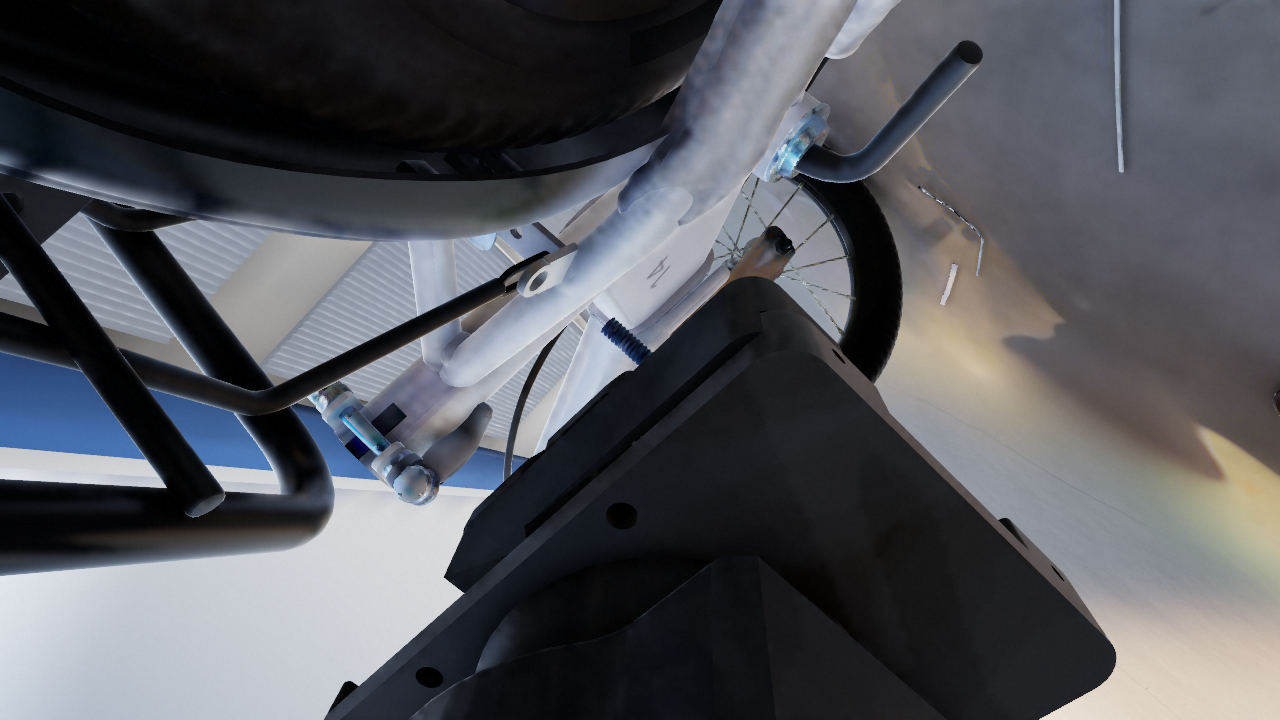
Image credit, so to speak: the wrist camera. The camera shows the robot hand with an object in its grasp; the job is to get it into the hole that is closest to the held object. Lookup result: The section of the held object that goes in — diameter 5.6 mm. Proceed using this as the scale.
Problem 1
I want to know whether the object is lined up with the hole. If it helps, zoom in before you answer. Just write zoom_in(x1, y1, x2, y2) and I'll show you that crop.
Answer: zoom_in(450, 200, 660, 410)
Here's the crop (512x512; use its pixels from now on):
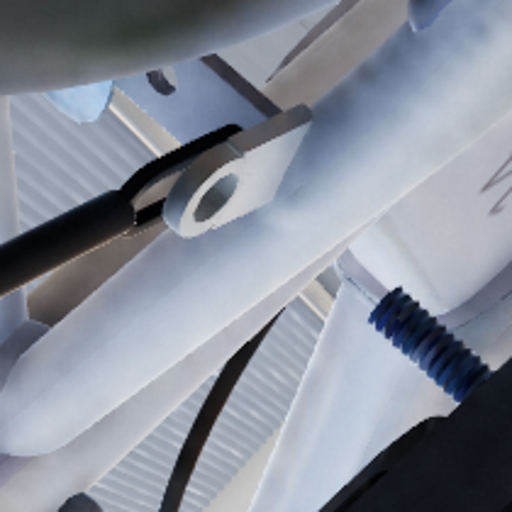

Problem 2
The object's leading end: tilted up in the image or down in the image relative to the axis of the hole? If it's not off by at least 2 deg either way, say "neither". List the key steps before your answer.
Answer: Leading end at (384, 305)
10 mm back along its center line: (450, 364)
If it were straight, that would be at (449, 365)
The difference has a component of 0.9 px up in the image
At about 9.11 px/mm, that's 0.9 / 9.11 = 0.1 mm
Its back end leans asin(0.1 / 10) = 1° that way, so its leading end points down in the image
Answer: neither

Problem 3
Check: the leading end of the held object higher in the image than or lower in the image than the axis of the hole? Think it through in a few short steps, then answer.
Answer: Leading end at (384, 305), hole at (216, 198)
Gap along the axis ≈ 25.8 mm
Pushed straight in, it lands at (223, 157)
Its miss has a component of 35.4 px up in the image
Scale that way ≈ 8.65 px/mm
Offset = 35.4 / 8.65 = 4.1 mm
Answer: Higher

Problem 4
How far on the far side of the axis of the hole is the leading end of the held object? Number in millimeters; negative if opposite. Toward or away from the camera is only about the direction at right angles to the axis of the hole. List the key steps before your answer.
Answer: Leading end at (384, 305), hole at (216, 198)
Gap along the axis ≈ 25.8 mm
Pushed straight in, it lands at (223, 157)
Its miss has a component of 22.2 px toward the camera
Scale that way ≈ 3.27 px/mm
Offset = 22.2 / 3.27 = 6.8 mm
Answer: -6.8
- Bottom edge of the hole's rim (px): (195, 220)
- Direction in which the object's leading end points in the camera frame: [-0.73, -0.66, 0.18]
